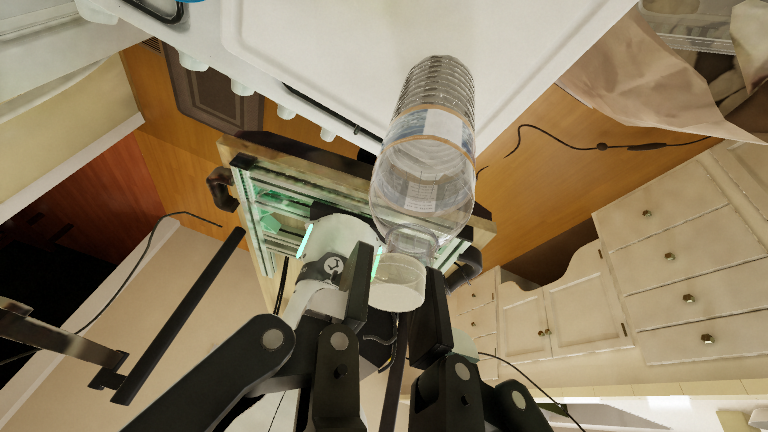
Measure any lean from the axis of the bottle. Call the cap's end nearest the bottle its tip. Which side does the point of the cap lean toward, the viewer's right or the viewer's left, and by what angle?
The viewer's left, 5°
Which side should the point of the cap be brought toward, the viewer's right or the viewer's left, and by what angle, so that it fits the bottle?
The viewer's right, 5°
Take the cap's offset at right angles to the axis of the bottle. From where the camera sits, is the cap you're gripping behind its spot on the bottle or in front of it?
In front
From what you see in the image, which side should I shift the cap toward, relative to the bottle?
The right
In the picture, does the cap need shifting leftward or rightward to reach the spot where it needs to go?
It needs shifting rightward.
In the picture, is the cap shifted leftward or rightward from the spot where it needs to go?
It's shifted leftward.
